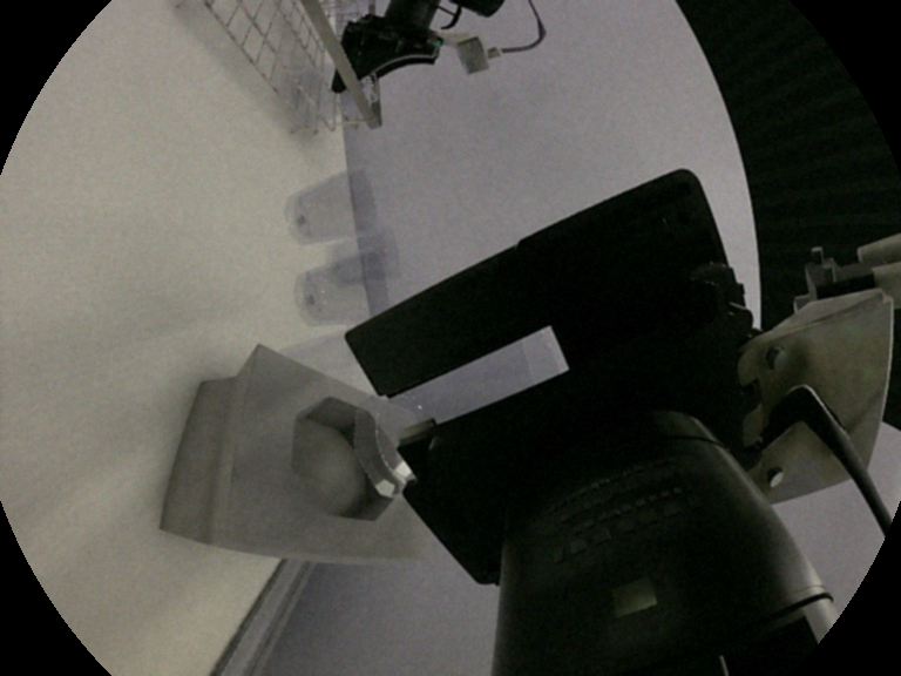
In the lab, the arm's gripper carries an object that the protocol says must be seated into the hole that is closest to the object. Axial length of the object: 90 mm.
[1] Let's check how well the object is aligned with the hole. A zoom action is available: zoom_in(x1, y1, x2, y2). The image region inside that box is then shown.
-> zoom_in(220, 340, 470, 590)
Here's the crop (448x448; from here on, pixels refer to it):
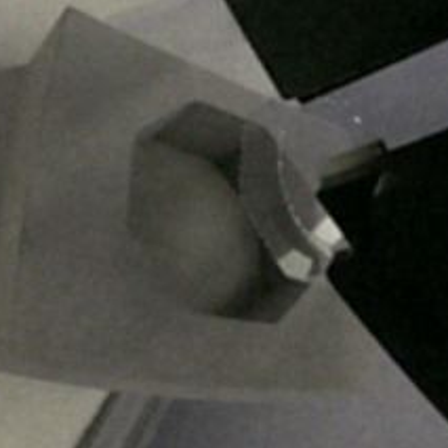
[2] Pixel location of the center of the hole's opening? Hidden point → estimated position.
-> (232, 209)
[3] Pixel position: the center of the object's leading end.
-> (314, 185)
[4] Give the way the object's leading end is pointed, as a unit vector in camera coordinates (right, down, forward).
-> [-0.84, 0.38, 0.37]
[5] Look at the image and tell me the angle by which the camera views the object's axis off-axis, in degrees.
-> 53°
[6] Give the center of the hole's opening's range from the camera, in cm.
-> 19.0 cm
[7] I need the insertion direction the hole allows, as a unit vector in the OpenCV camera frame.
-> [-0.74, 0.54, 0.40]
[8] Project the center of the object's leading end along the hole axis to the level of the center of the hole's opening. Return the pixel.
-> (268, 210)
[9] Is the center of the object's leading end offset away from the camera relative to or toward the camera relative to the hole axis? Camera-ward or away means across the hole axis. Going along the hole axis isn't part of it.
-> away
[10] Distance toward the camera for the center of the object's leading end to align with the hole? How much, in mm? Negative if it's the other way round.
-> 14
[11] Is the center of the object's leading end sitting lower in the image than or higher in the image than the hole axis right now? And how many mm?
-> lower, 6 mm
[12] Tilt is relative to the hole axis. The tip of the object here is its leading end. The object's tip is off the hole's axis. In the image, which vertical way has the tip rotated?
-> Up
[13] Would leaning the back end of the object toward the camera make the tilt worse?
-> No
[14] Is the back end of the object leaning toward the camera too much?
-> No
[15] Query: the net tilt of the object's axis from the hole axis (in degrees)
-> 11°
